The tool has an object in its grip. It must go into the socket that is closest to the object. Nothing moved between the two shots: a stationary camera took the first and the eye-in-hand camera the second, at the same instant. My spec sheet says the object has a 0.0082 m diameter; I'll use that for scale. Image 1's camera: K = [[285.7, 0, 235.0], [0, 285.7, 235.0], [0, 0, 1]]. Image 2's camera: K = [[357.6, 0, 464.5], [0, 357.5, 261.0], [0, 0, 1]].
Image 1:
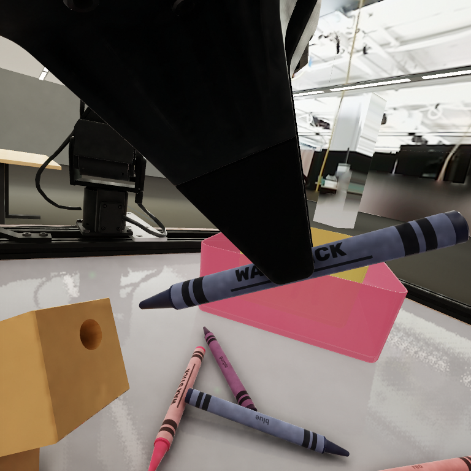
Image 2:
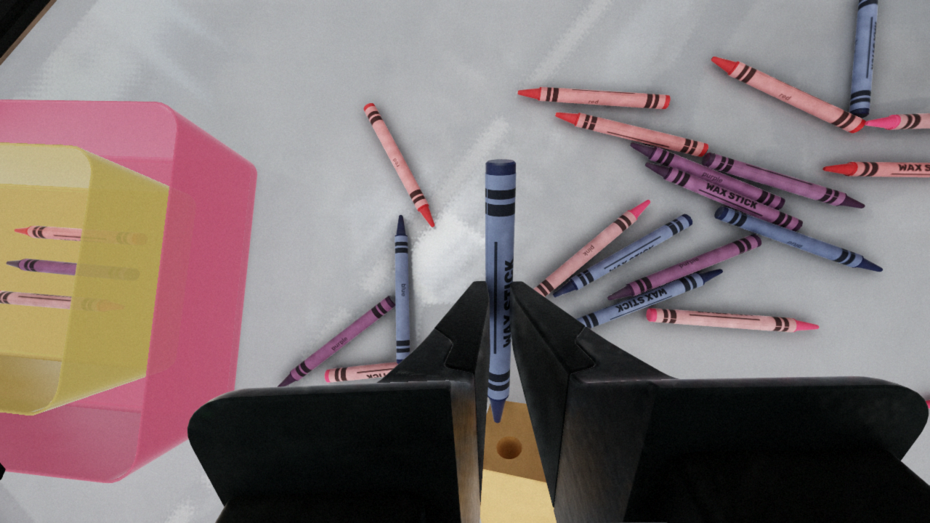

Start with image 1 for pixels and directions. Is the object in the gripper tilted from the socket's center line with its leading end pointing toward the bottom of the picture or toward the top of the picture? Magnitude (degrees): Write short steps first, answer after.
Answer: Leading end at (140, 305)
50 mm back along its center line: (286, 269)
If it were straight, that would be at (285, 260)
The difference has a component of 9.3 px toward the bottom of the picture
At about 3.46 px/mm, that's 9.3 / 3.46 = 2.7 mm
Its back end leans asin(2.7 / 50) = 3° that way, so its leading end points toward the top of the picture
=> 3° up

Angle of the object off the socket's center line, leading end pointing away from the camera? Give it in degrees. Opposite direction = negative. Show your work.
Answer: If it were straight, the object would be seen about 59° from end-on
It's seen about 52° from end-on
Its back end leans 59 - 52 = 7° nearer to the camera, so its leading end points further from the camera
=> +7

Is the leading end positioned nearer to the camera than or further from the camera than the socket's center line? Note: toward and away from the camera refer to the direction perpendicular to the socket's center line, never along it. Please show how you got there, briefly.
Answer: Image 1: leading end at (140, 305), socket at (91, 334)
Image 2: leading end at (497, 421), socket at (509, 447)
Let g be the gap along the axis, d the offset away from image 1's camera, and s the offset downward in image 1
s ≈ -4.2 mm
In image 1 it looks 15.6 mm out along the axis: 0.77 g + 0.64 d + 0.02 s = 15.6
In image 2 it looks -2.9 mm across the axis (right is positive): -0.94 d + 0.34 s = -2.9
Solving: g = 19.1 mm, d = 1.6 mm
=> further
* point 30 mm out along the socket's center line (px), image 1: (171, 309)
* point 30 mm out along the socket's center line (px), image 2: (500, 390)
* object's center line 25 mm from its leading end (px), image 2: (498, 367)
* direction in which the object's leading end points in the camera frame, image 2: [0.03, 0.91, 0.40]
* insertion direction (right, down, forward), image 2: [0.16, 0.90, 0.41]
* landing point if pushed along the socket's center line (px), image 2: (503, 455)
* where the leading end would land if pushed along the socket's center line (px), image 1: (91, 321)

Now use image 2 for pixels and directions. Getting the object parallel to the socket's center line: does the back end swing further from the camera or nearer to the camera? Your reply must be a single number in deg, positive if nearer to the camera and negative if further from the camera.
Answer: 0

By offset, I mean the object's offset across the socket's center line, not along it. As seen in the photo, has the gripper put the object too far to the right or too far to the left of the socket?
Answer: It has put it too far to the left.

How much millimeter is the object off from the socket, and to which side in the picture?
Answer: 2.9 mm to the left
